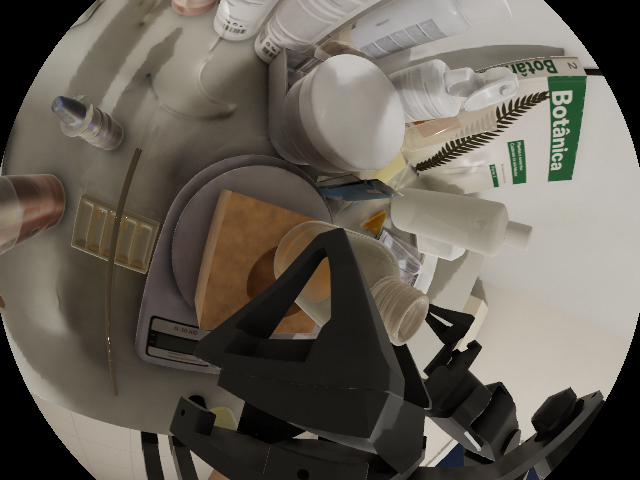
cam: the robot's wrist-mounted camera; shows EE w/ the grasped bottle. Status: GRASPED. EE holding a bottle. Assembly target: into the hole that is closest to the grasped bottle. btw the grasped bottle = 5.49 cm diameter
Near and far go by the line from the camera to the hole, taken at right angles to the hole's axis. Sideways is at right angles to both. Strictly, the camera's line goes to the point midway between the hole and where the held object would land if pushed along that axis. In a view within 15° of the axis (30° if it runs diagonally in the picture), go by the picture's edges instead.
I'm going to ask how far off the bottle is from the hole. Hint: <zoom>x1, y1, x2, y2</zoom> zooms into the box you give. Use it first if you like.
<zoom>150, 80, 450, 380</zoom>
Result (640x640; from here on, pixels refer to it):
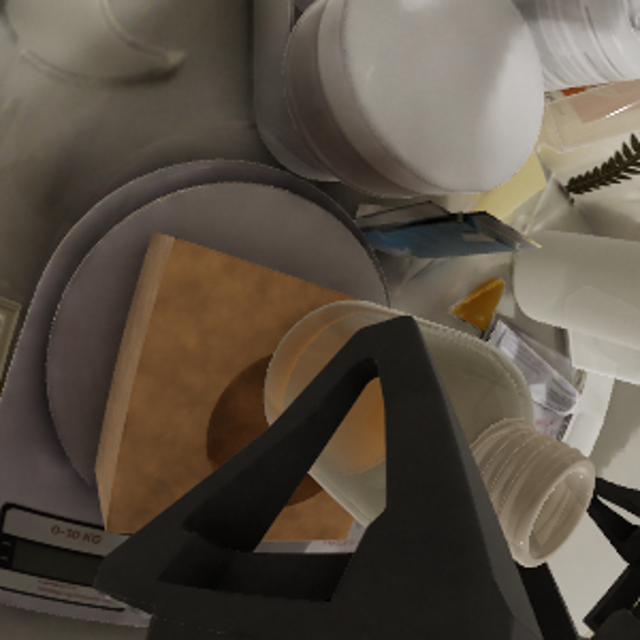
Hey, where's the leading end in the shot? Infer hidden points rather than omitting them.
[339, 382]
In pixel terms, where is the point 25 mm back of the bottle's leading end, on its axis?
[384, 409]
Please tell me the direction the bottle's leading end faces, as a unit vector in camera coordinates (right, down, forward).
[-0.55, -0.25, 0.80]
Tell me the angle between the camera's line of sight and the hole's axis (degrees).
35
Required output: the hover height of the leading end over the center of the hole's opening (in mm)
2.6
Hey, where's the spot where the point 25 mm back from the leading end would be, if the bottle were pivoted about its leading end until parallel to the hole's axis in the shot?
[383, 409]
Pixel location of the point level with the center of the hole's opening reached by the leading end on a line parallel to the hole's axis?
[335, 379]
